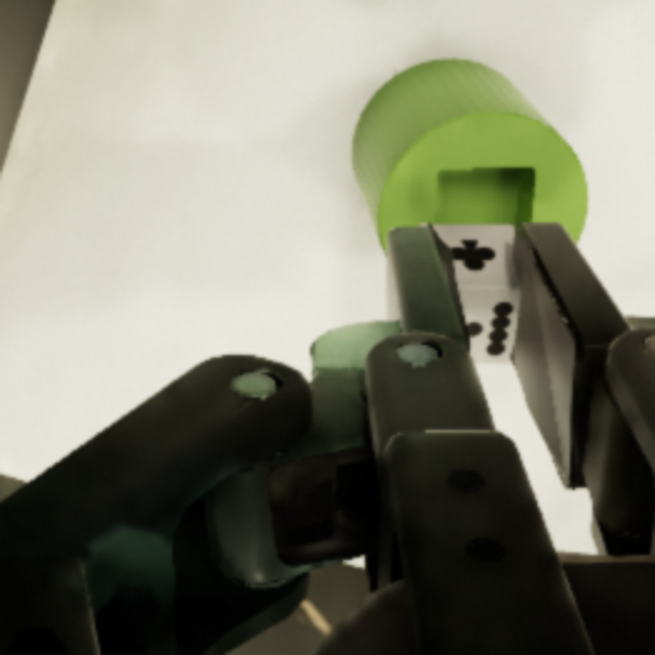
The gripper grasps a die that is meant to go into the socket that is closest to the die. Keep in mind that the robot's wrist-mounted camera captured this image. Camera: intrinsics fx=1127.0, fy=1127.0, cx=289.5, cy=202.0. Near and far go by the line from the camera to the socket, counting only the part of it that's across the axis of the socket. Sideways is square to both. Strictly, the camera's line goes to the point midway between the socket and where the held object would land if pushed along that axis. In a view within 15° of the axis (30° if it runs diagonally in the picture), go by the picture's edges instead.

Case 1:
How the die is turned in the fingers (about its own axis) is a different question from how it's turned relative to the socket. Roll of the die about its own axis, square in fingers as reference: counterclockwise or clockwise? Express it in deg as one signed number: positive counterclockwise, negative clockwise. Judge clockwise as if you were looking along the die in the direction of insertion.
-0.5
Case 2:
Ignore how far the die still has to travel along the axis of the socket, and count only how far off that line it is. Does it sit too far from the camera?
No.
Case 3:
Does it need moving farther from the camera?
Yes.
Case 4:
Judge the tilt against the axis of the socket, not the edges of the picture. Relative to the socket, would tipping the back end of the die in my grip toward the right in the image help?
Yes
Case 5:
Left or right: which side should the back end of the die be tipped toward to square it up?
Right
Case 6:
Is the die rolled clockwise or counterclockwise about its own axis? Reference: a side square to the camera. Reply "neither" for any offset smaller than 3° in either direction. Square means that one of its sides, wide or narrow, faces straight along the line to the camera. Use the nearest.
Clockwise
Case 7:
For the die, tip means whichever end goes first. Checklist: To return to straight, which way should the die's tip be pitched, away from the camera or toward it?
The tip should be pitched 11.4° away from the camera.
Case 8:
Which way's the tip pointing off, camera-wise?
Toward the camera.
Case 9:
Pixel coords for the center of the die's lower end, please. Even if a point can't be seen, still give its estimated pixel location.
x=459, y=260
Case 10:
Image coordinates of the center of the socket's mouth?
x=484, y=214
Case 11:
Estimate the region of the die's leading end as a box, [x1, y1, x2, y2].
[406, 221, 514, 296]
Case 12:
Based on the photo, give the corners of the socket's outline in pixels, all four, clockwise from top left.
x=438, y=170, x=536, y=166, x=528, y=257, x=433, y=261
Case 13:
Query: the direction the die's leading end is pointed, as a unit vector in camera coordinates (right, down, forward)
[-0.02, -0.62, 0.79]
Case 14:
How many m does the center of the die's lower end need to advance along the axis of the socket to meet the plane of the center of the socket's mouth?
0.0175 m
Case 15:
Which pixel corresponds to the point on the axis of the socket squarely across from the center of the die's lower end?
x=511, y=258
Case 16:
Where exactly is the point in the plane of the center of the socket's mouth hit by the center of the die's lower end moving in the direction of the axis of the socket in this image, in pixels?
x=436, y=216
